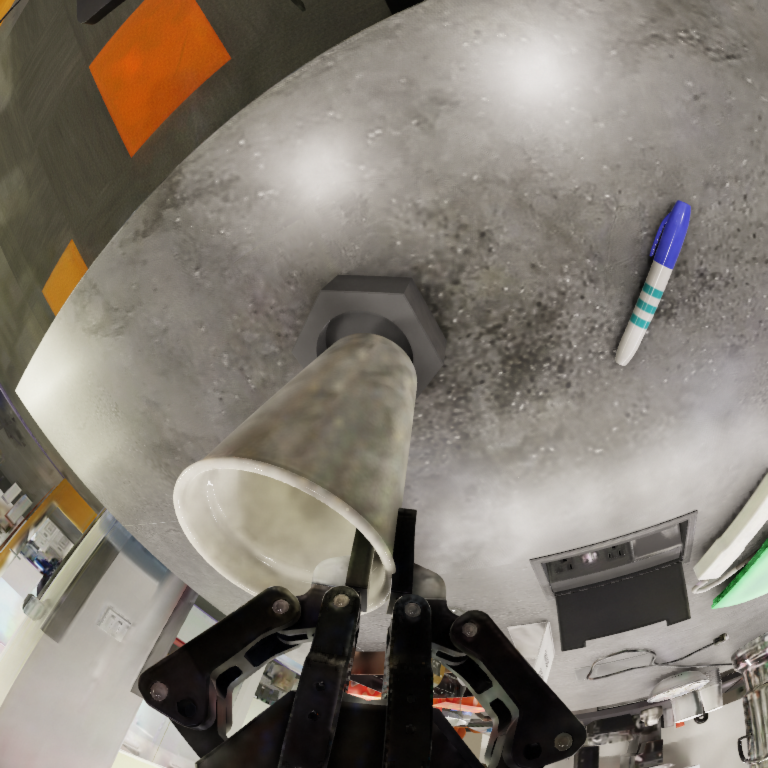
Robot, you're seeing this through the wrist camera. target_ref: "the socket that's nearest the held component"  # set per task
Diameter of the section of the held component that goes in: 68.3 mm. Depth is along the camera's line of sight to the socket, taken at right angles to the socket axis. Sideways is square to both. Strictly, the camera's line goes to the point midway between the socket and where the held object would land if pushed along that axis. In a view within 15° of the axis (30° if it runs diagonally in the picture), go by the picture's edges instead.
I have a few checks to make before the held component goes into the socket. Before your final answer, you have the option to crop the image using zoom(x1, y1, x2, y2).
zoom(90, 210, 560, 680)
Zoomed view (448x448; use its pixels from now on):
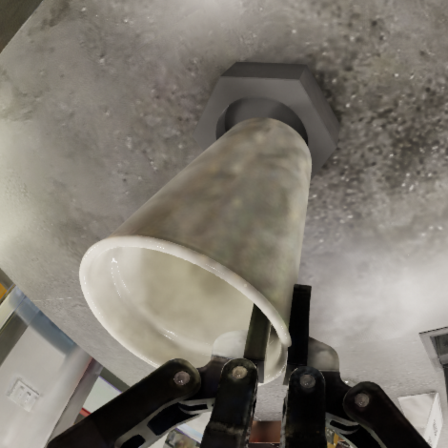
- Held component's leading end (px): (265, 160)
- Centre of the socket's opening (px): (260, 140)
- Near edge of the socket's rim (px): (279, 101)
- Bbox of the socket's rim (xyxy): [216, 96, 308, 180]
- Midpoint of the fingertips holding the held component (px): (283, 296)
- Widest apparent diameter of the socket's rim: 95 px
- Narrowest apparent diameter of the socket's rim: 81 px
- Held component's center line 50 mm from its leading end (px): (245, 198)
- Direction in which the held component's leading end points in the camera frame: [0.21, -0.46, 0.86]
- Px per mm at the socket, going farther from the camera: 1.1
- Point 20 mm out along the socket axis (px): (253, 153)
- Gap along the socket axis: 26.8 mm
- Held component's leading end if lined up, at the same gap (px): (251, 158)
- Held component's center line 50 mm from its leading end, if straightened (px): (245, 203)
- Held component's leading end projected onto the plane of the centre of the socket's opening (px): (274, 142)
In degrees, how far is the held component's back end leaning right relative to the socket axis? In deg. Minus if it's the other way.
-2
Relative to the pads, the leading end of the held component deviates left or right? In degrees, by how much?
Right, 7 degrees
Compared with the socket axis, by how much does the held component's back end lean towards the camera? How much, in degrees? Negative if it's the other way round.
+3
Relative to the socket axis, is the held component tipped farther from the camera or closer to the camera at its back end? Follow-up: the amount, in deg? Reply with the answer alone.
Closer, 3 degrees
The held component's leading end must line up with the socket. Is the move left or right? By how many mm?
Left, 9.5 mm
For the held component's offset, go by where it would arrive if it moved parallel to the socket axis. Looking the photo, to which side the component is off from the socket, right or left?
Right
